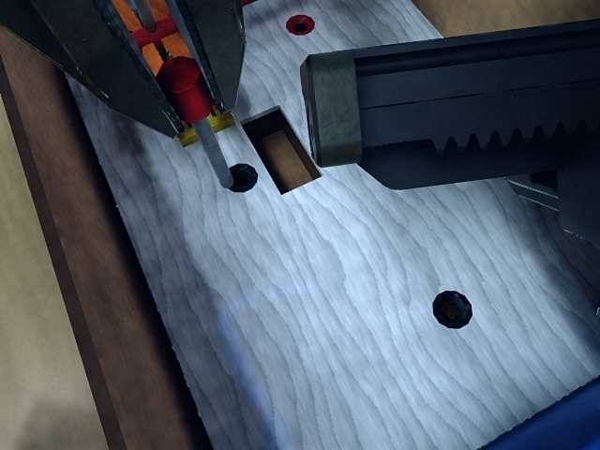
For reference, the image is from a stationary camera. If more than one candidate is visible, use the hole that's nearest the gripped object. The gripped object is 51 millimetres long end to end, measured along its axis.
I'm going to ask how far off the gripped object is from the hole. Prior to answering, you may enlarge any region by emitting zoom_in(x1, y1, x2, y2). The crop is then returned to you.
zoom_in(160, 110, 280, 230)
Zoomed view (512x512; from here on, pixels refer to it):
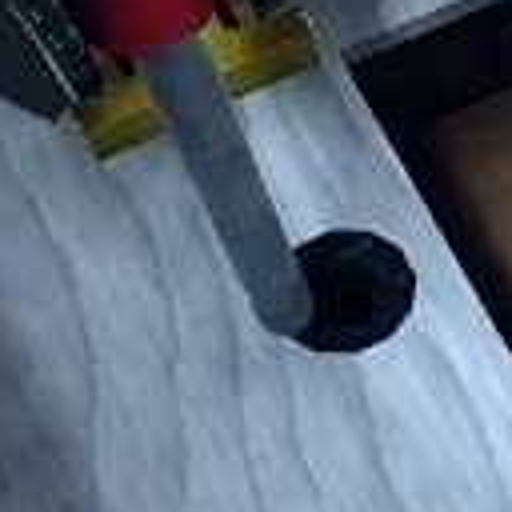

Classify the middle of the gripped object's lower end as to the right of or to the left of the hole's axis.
left

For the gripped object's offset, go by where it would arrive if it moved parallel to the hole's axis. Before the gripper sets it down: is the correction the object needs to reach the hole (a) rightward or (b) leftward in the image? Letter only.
a

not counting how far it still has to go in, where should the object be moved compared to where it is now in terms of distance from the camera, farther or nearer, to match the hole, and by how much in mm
farther, 2.1 mm

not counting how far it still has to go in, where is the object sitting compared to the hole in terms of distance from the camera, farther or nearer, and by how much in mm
nearer, 2.1 mm
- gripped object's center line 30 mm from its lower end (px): (187, 90)

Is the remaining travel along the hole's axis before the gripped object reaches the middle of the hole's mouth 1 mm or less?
yes

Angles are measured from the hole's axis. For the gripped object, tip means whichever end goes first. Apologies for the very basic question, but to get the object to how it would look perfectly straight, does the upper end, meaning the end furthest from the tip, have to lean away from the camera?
Yes
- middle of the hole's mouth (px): (343, 290)

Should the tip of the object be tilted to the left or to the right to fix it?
The tip should be tilted to the left.
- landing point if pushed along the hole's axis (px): (294, 331)
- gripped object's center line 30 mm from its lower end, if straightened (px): (204, 53)
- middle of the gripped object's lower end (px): (292, 325)
